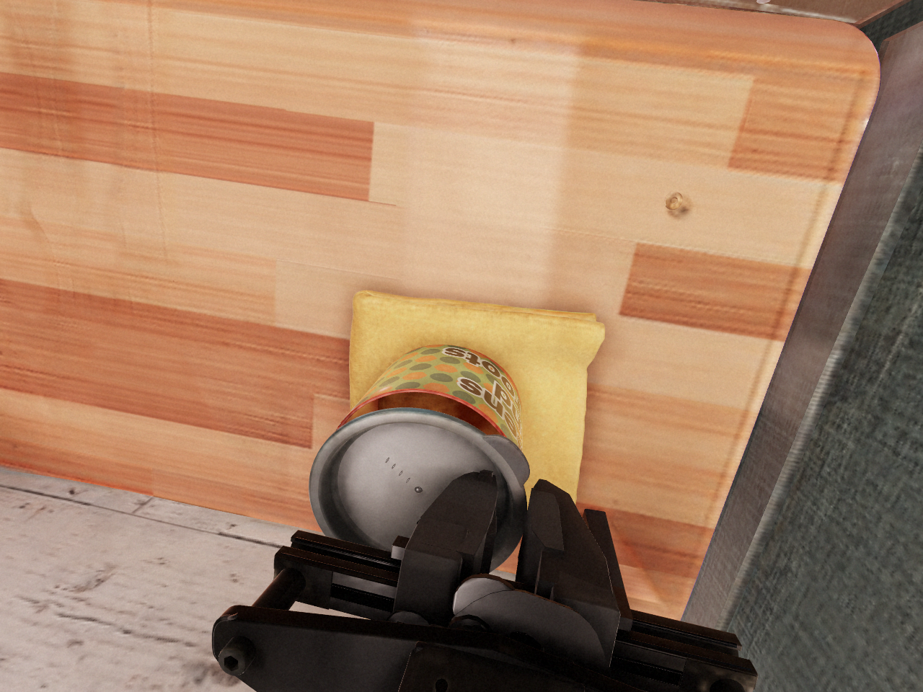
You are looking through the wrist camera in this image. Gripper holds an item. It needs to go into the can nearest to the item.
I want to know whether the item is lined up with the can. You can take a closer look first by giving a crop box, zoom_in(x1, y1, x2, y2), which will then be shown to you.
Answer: zoom_in(230, 280, 580, 630)
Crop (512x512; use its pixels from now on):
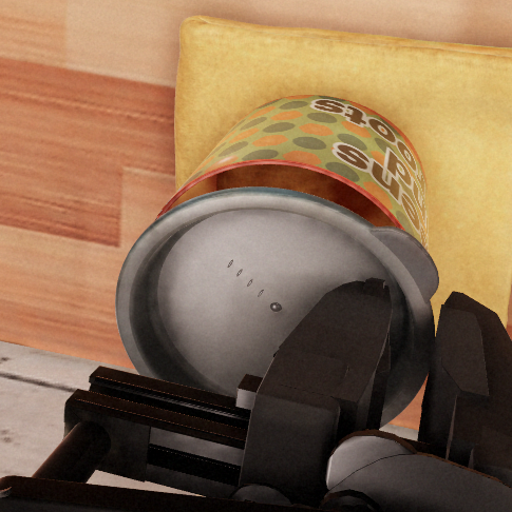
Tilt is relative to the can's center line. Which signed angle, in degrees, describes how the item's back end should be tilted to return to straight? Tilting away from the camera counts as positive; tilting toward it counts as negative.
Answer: -5°
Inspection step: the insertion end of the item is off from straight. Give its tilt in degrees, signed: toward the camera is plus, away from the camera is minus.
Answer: 5°
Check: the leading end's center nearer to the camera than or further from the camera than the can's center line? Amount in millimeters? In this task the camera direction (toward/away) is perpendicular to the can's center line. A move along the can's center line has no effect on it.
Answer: further, 1.6 mm
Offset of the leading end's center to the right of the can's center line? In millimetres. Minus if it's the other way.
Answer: 0.5
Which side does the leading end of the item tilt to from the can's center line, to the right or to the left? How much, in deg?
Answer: left, 3 degrees
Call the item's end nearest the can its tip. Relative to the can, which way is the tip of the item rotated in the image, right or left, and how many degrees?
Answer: Left, 3 degrees
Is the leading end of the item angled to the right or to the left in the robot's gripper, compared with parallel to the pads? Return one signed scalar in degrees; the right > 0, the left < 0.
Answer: -5
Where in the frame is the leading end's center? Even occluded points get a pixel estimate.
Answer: (277, 310)
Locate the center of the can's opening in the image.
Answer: (280, 295)
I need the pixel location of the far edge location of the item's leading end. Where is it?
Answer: (243, 400)
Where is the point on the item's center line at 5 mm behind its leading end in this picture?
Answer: (272, 327)
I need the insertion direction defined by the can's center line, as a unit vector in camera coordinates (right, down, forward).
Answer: [0.13, -0.28, 0.95]
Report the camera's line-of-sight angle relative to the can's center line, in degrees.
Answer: 36 degrees
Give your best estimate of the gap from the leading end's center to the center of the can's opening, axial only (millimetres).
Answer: 3.2 mm
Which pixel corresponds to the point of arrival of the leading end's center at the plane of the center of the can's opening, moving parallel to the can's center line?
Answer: (280, 302)
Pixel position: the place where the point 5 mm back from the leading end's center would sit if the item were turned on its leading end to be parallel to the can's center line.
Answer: (272, 325)
